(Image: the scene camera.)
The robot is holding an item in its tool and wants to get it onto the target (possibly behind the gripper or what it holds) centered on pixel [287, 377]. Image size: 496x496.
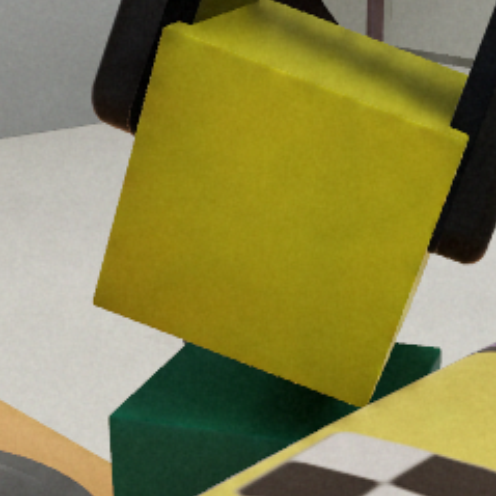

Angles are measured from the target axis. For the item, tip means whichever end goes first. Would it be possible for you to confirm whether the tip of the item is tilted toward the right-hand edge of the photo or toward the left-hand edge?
It is tilted toward the left-hand edge.

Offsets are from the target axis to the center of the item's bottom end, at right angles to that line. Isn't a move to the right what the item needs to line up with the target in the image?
Yes

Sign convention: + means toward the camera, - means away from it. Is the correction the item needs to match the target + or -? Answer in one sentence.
The correction is +.

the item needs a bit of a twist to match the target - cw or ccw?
cw

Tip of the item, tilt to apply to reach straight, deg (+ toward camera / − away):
5°

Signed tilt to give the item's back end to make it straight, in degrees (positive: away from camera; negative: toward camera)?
+5°
